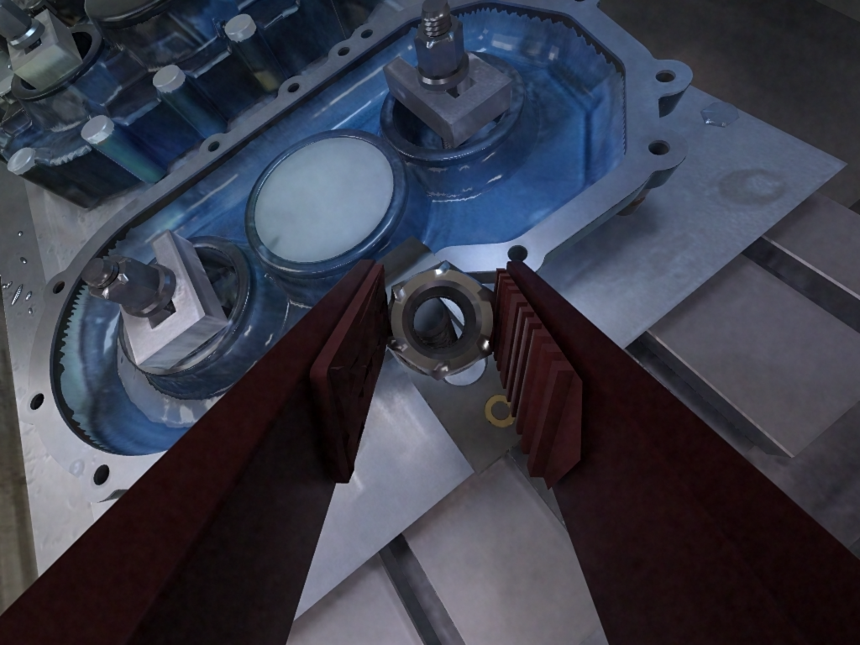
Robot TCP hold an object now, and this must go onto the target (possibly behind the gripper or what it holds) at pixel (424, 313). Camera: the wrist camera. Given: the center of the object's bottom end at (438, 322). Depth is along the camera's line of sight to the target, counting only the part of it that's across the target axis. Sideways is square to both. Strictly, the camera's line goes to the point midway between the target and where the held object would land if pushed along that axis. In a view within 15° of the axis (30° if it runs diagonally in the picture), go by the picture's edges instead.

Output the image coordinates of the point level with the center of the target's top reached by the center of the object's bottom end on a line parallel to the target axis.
(441, 328)

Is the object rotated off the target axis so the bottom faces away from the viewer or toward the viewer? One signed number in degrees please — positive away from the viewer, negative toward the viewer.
+19

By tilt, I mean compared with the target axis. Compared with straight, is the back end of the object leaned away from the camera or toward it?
Toward the camera

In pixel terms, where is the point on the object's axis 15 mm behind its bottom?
(440, 321)

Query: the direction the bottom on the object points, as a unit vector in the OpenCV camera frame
[0.00, 0.03, 1.00]

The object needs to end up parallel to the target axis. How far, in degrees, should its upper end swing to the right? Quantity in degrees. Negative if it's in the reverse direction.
-1

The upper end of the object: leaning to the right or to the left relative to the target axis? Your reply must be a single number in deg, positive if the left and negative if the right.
-1

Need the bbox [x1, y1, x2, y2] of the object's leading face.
[386, 270, 491, 375]

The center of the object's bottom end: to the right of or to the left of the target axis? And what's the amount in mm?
Right, 2 mm

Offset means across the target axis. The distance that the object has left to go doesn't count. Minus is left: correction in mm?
-2 mm

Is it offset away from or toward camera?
Toward

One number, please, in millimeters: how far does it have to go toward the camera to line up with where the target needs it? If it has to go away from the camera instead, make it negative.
-7 mm
